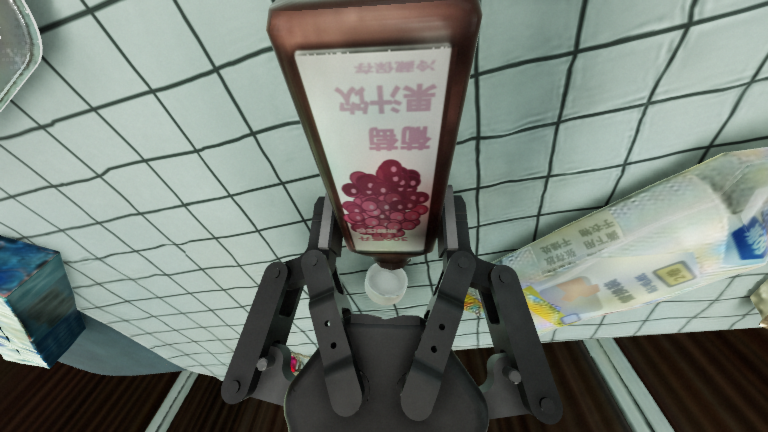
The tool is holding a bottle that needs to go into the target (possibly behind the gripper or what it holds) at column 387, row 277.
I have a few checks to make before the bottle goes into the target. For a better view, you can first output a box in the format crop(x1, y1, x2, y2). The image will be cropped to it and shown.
crop(290, 130, 530, 370)
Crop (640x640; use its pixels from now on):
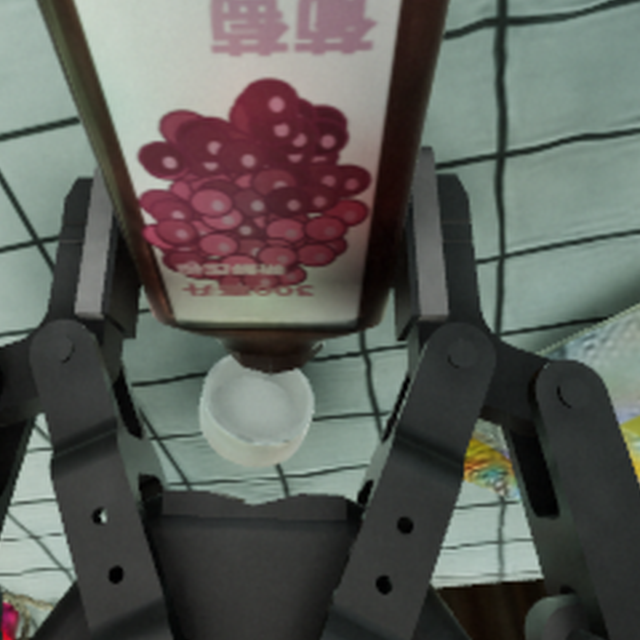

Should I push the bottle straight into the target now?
No. Tilt the bottle's tail end 9 degrees right and 16 degrees away from the camera, pivoting on its leading end. Move the bottle 1.6 mm right and 3.9 mm away from the camera. Then guide it straight in.
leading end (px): (273, 323)
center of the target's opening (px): (259, 394)
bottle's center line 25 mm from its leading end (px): (269, 276)
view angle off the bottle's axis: 29 degrees
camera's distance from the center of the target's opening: 22.2 cm
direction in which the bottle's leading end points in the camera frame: [0.06, 0.60, 0.80]
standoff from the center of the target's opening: 39.0 mm
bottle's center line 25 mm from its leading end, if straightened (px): (290, 261)
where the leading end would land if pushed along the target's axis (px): (251, 402)
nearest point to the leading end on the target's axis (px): (281, 315)
